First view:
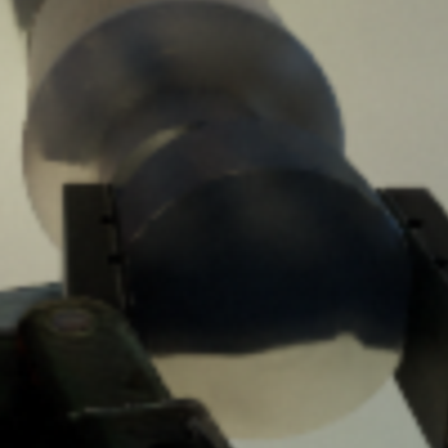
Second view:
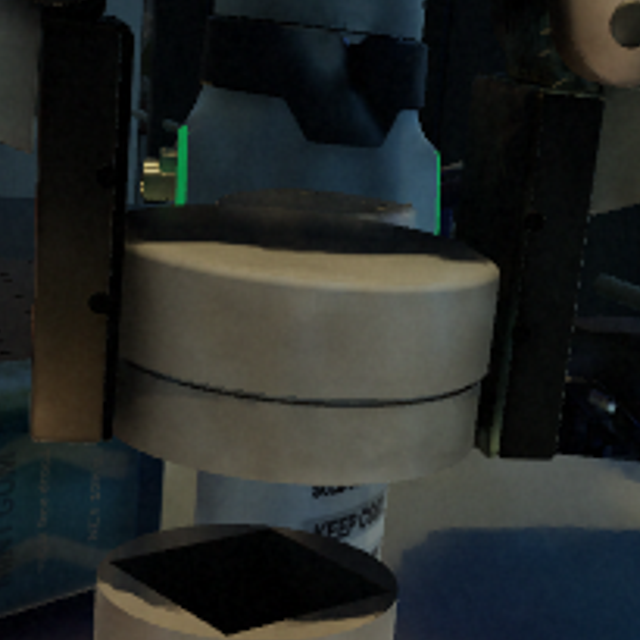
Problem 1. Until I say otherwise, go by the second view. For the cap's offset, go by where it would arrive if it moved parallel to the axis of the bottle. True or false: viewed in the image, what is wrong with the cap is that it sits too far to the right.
True

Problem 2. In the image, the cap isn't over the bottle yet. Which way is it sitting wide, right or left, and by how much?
Right, 3 mm

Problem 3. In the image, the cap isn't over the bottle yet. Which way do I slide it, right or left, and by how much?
Left, 3 mm

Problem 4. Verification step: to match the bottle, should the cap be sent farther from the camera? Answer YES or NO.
NO

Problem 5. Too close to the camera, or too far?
Too far.
